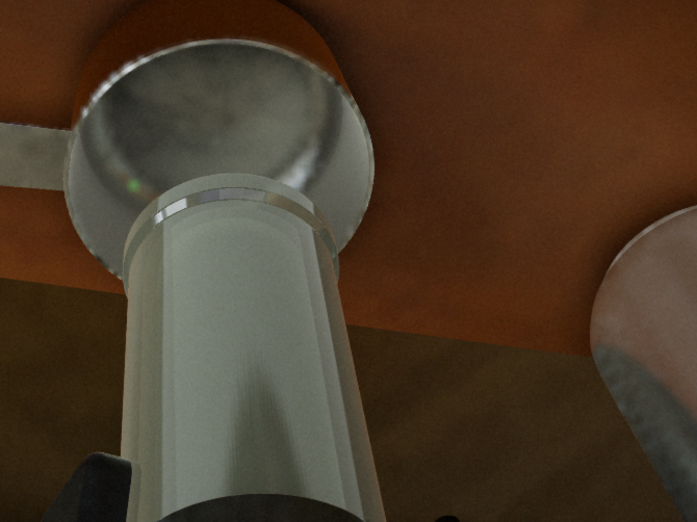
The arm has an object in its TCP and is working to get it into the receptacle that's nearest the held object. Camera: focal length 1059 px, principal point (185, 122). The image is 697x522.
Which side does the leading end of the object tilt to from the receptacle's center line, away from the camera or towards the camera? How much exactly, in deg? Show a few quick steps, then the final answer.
Leading end at (229, 259)
30 mm back along its center line: (241, 404)
If it were straight, that would be at (247, 392)
The difference has a component of 11.6 px away from the camera
At about 5.79 px/mm, that's 11.6 / 5.79 = 2.0 mm
Its rear end leans asin(2.0 / 30) = 4° that way, so its leading end points towards the camera
Answer: towards, 4°
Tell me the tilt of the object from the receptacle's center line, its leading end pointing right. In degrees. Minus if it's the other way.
+2
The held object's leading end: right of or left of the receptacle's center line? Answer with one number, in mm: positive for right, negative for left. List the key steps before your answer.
Leading end at (229, 259), receptacle at (219, 182)
Gap along the axis ≈ 23.0 mm
Pushed straight in, it lands at (219, 182)
Its miss has a component of 0.1 px left
Scale that way ≈ 5.73 px/mm
Offset = 0.1 / 5.73 = 0.0 mm
Answer: 0.0
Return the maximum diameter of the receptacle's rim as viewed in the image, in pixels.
302 px
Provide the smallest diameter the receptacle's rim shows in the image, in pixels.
257 px
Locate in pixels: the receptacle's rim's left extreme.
(70, 202)
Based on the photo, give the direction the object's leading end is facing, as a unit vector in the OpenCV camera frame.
[-0.01, -0.53, 0.85]
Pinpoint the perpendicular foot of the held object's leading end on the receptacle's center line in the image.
(229, 258)
